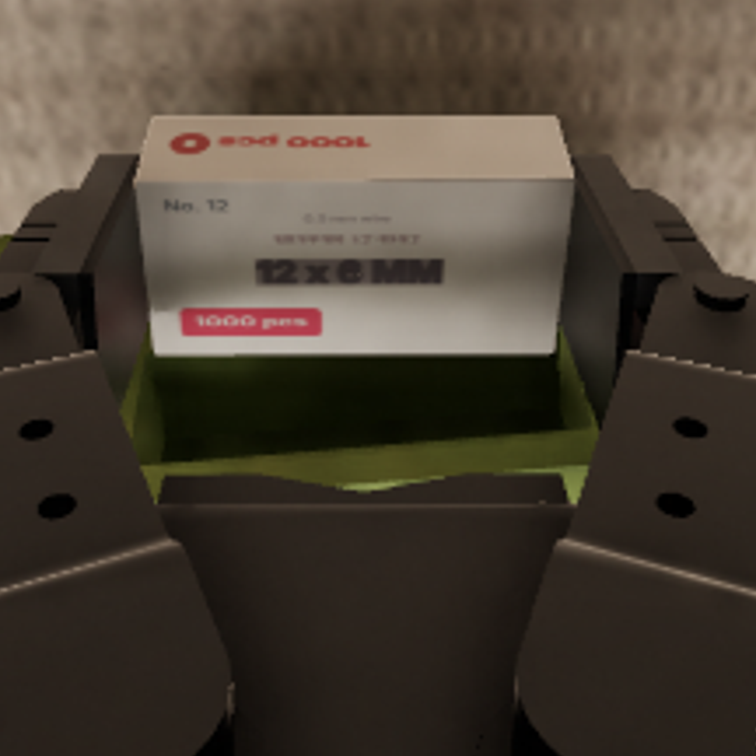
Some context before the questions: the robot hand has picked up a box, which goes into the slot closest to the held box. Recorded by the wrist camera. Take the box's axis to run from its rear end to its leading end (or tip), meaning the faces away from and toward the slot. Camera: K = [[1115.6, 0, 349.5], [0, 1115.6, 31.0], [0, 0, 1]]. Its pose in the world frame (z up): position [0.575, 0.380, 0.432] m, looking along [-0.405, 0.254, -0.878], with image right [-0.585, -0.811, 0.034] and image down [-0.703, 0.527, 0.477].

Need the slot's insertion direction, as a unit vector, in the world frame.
[-0.85, 0.52, 0.00]

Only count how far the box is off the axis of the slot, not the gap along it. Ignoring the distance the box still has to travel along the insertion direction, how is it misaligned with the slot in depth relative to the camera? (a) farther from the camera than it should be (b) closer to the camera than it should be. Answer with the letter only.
a

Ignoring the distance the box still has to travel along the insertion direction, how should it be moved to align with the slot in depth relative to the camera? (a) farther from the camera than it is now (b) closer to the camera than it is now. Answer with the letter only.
b

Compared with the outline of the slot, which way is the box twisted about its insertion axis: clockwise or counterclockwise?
It's twisted clockwise.

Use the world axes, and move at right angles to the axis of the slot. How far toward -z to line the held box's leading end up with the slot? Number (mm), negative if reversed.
-10

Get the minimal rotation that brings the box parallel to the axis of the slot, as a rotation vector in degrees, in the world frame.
[0, 1, 4]

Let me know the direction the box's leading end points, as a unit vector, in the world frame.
[-0.81, 0.59, -0.01]
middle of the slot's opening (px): (356, 388)
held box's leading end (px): (353, 317)
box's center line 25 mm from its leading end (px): (354, 176)
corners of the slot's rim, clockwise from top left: (145, 352), (561, 317), (594, 428), (126, 467)
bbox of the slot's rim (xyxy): [126, 317, 594, 467]
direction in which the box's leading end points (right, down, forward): [0.00, 0.87, 0.49]
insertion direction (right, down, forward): [0.07, 0.88, 0.48]
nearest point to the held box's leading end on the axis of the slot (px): (354, 370)
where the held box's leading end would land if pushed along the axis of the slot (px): (355, 334)
